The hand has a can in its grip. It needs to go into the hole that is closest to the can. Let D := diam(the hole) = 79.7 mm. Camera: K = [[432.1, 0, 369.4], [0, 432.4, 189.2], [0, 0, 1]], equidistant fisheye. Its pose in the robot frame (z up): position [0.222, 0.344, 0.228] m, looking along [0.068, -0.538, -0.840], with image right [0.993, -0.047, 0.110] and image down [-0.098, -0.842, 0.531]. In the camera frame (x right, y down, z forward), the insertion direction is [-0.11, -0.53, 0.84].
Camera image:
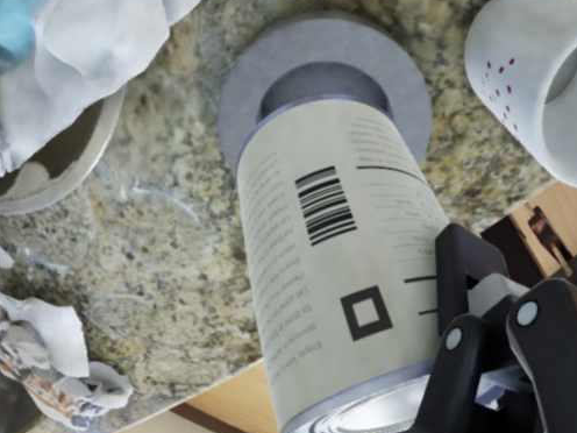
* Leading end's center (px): [321, 167]
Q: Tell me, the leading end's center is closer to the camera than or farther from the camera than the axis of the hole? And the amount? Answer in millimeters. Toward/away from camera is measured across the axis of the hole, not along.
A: Closer, 8.9 mm
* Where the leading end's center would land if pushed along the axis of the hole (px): [320, 114]
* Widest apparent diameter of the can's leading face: 170 px
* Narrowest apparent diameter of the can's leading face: 127 px
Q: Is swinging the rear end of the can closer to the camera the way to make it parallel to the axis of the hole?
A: Yes
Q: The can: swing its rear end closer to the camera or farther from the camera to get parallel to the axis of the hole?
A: Closer
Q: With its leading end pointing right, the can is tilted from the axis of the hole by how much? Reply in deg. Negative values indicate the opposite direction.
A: -11
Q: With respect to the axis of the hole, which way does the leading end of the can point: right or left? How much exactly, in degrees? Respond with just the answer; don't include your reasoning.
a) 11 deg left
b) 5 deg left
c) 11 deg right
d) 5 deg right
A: a
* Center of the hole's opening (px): [324, 128]
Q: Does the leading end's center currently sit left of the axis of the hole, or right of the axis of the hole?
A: Left
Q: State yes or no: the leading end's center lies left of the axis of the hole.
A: Yes
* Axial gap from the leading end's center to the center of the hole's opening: 62.3 mm
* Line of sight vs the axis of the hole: 24 deg
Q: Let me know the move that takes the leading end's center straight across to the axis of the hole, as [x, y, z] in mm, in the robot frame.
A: [1.9, -9.1, 0.0]
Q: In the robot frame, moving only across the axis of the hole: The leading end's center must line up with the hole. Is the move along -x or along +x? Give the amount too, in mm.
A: +x, 1.9 mm
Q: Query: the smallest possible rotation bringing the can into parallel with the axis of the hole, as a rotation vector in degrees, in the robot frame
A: [-13, -10, 0]
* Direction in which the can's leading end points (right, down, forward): [-0.29, -0.68, 0.68]
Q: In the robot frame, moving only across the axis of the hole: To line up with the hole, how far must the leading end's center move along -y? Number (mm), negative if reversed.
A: +9.1
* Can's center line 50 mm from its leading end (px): [351, 257]
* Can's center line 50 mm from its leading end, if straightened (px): [323, 239]
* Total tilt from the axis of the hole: 16 deg
